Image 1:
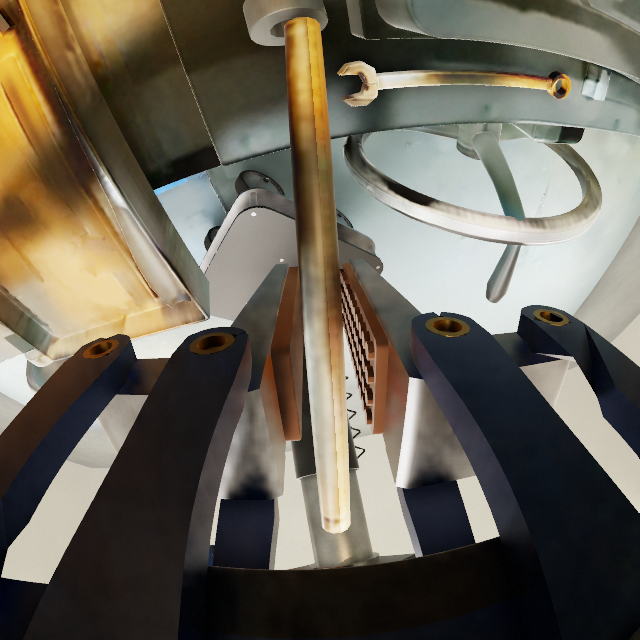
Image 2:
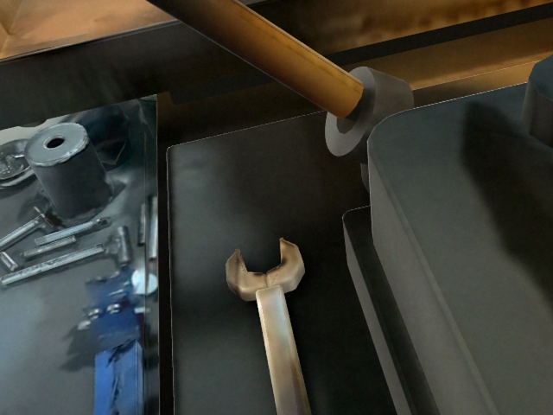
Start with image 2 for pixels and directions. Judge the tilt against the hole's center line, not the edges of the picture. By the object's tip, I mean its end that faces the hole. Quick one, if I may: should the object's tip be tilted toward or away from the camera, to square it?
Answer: Away
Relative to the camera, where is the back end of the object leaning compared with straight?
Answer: Away from the camera
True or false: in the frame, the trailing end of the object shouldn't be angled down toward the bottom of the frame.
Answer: False
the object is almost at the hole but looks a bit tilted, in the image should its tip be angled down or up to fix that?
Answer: its tip should be angled up.
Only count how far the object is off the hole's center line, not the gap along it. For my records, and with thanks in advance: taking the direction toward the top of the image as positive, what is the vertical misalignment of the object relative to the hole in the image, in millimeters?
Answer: +3.5 mm
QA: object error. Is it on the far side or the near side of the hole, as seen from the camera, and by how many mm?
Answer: Near side, 6.0 mm
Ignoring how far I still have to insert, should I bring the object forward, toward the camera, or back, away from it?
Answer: I should bring it back.
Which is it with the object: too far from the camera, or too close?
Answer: Too close to the camera, 6.0 mm.
